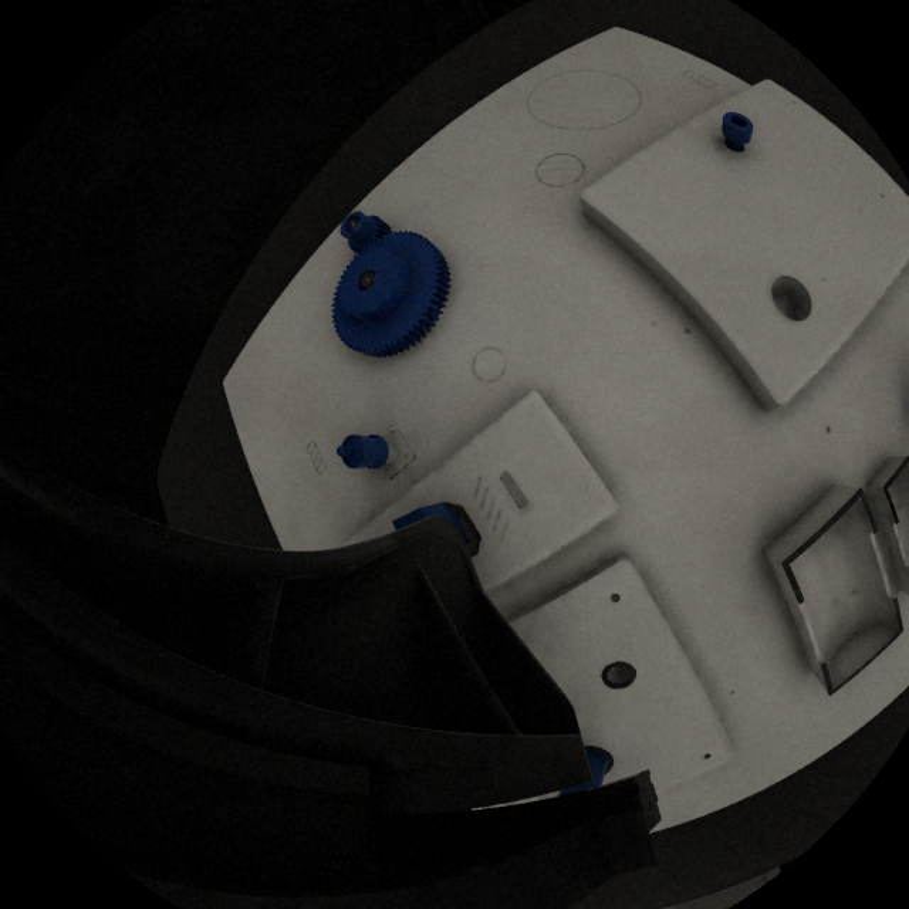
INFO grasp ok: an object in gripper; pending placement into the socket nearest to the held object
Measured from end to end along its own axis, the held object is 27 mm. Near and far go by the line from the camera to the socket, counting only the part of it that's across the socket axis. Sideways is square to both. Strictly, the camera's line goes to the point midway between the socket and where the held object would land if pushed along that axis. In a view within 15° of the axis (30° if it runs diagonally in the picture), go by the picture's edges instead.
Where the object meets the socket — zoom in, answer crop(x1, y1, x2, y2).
crop(370, 440, 520, 590)
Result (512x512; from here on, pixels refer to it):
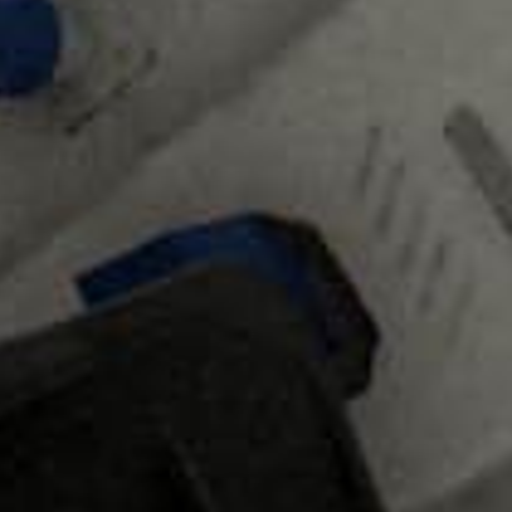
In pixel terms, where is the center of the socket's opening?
(295, 312)
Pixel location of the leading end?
(287, 309)
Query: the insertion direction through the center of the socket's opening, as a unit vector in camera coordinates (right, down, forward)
[0.44, 0.01, 0.90]
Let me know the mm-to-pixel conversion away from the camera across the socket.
8.0
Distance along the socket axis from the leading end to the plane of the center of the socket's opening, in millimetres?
1 mm
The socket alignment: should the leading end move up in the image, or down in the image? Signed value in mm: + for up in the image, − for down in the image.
-1
